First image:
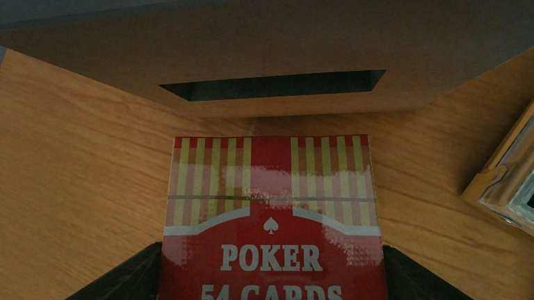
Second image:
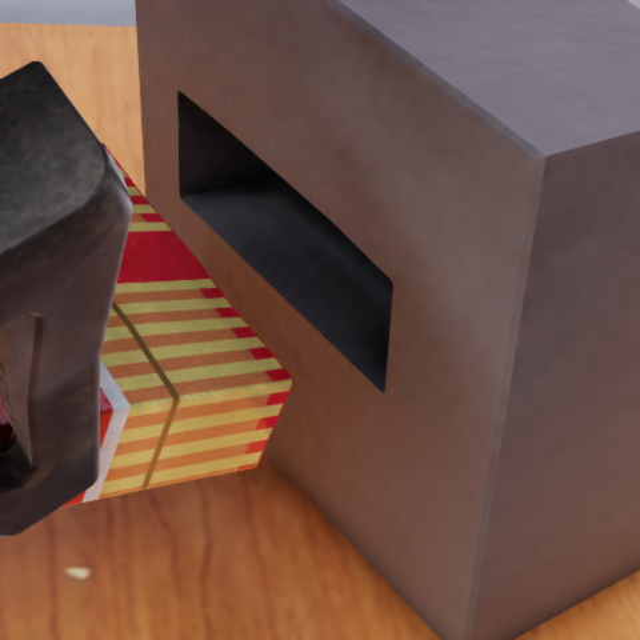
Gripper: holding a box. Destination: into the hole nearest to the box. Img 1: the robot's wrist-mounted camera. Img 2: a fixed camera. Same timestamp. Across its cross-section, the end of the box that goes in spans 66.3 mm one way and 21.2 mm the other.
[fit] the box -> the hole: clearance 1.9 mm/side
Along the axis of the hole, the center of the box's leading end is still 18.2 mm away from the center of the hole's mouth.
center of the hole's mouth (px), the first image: (269, 88)
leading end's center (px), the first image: (270, 143)
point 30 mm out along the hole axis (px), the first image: (270, 177)
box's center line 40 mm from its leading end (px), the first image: (270, 260)
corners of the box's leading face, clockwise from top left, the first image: (171, 134), (370, 132), (353, 151), (190, 152)
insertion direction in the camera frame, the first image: [-0.01, -1.00, 0.05]
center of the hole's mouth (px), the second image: (276, 233)
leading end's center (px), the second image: (179, 298)
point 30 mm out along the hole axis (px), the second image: (116, 277)
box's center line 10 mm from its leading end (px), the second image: (127, 303)
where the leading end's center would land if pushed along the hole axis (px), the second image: (271, 271)
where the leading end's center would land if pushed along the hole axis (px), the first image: (269, 94)
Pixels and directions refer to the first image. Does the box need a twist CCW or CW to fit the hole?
It needs a 9° twist CCW.
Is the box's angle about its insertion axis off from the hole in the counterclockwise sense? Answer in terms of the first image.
No.
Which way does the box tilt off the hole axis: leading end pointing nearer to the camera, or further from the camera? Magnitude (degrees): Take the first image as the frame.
further, 15°
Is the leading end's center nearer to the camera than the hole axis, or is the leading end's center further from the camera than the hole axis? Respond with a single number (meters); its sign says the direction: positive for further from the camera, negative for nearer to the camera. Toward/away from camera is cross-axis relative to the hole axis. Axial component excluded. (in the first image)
0.0092
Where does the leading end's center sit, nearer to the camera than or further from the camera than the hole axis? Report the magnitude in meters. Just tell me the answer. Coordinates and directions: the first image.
further, 0.0092 m
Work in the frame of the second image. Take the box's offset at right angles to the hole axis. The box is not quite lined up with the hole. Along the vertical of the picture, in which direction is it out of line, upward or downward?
Downward
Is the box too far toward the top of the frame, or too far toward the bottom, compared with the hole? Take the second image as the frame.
Too far toward the bottom
